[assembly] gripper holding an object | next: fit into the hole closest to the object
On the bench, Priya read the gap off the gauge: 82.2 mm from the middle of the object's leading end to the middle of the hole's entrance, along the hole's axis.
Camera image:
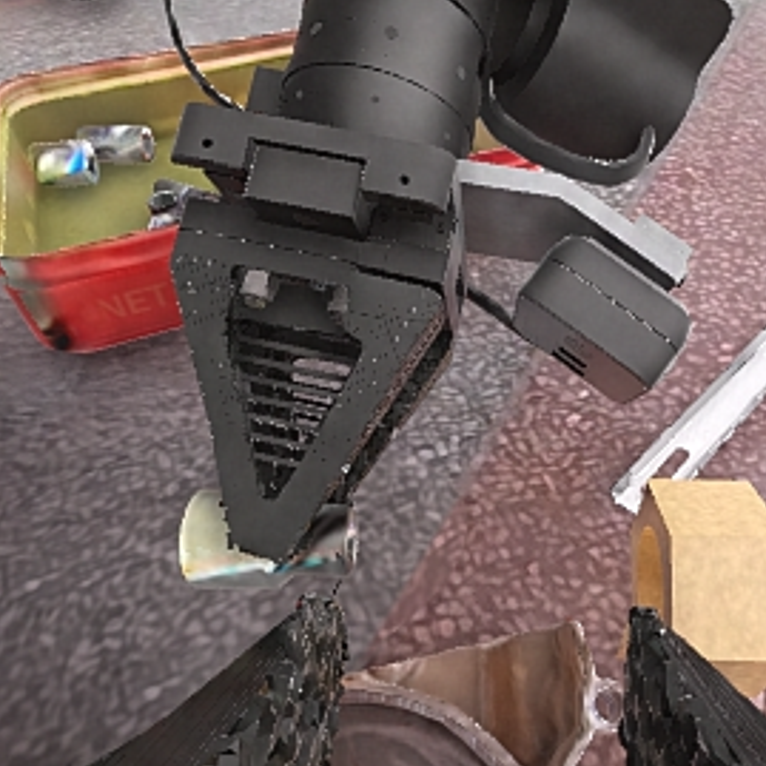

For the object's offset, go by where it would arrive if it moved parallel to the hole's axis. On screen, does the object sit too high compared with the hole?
Yes
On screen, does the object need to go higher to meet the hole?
No
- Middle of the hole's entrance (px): (649,584)
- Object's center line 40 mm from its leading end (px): (209,537)
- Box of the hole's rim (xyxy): [636, 526, 663, 645]
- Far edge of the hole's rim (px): (636,582)
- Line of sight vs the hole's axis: 77.4 deg
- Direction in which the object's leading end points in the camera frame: [1.00, 0.01, -0.03]
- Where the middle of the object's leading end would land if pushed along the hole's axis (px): (649,548)
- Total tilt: 0.6 deg
